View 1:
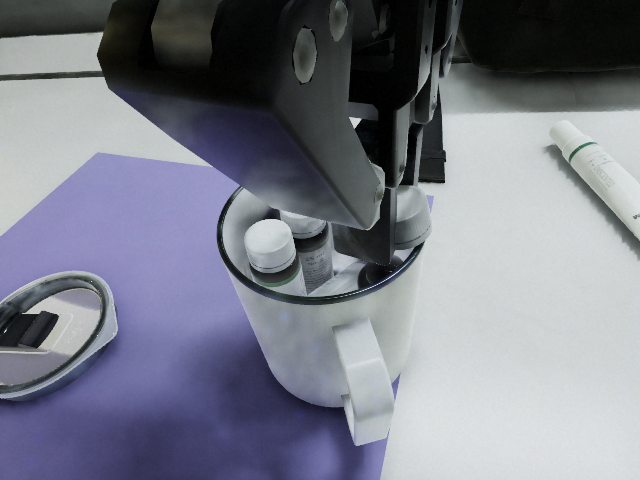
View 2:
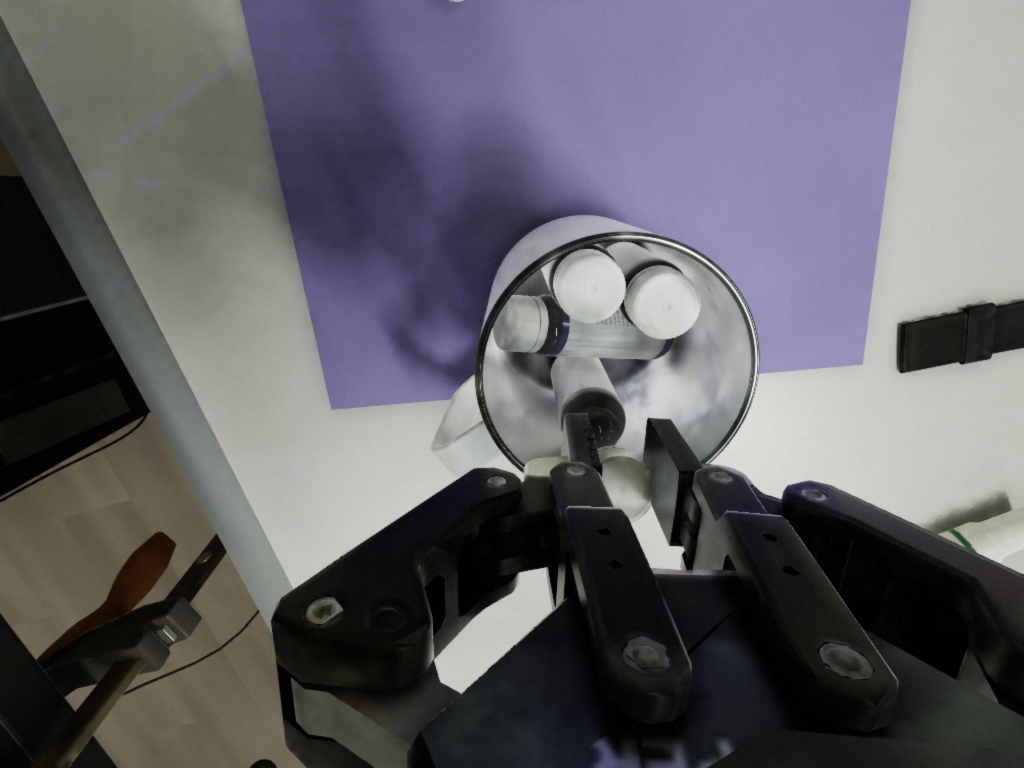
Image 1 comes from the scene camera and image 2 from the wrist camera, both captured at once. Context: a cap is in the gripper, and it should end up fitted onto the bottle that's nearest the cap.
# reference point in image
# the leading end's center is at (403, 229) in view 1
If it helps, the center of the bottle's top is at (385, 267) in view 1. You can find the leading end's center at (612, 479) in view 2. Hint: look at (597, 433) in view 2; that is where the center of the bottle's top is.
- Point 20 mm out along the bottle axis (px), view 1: (386, 234)
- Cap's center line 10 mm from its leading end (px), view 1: (397, 209)
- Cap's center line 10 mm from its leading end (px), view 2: (617, 487)
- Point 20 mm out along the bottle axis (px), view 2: (605, 459)
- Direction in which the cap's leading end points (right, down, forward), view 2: [0.02, -0.09, 1.00]
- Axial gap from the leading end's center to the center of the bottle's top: 22.3 mm
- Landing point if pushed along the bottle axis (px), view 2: (601, 447)
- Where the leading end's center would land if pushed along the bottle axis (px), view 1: (399, 267)
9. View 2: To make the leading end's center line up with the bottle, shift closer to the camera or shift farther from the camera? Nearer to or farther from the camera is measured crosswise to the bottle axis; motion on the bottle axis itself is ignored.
Closer
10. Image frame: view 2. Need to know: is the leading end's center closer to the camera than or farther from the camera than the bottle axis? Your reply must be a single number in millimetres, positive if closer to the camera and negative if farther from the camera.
-5.9
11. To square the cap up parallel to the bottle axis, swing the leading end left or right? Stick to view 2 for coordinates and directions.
Right
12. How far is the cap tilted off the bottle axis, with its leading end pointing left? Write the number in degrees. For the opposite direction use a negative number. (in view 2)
4
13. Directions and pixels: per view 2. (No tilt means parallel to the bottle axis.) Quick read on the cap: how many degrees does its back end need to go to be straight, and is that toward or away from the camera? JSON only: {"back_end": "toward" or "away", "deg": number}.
{"back_end": "away", "deg": 14}
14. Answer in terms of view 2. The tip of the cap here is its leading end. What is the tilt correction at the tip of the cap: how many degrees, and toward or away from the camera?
14° toward the camera
